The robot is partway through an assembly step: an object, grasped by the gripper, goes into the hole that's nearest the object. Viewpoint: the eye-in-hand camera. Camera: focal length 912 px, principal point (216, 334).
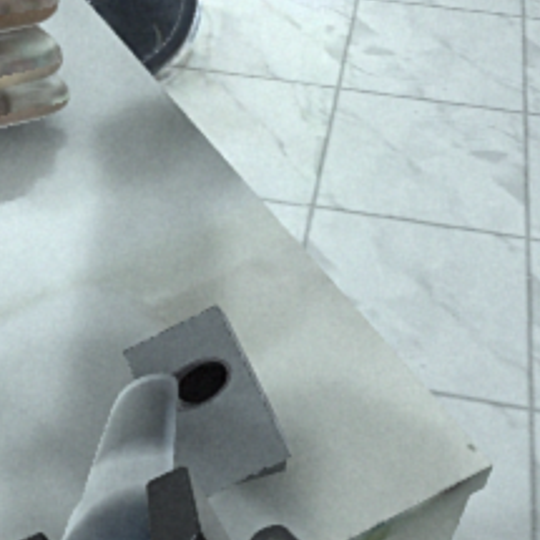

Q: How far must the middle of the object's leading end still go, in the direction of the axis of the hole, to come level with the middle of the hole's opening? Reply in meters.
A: Hard to tell when looking along the axis: probably 0.0000 to 0.0210 m. A look from the side would help.
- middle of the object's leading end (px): (146, 394)

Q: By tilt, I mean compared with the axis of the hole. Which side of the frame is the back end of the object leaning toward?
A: Right

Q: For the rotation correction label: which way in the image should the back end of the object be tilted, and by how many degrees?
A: Left, 5°
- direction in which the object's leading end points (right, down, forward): [-0.03, -0.16, 0.99]
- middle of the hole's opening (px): (195, 384)
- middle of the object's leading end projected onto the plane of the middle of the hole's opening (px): (152, 393)
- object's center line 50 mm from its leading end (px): (136, 441)
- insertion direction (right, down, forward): [0.07, 0.03, 1.00]

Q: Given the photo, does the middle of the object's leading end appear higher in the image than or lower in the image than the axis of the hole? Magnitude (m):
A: lower, 0.0028 m

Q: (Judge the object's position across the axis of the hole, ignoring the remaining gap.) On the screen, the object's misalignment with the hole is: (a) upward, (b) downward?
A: (b) downward
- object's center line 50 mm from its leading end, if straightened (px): (116, 401)

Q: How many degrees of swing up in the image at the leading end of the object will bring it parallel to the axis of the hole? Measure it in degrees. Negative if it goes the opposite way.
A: -11

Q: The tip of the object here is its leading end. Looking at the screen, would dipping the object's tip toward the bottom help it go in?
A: Yes

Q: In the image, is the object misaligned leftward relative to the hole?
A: Yes

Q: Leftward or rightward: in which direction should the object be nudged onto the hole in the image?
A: Rightward
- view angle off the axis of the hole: 5°
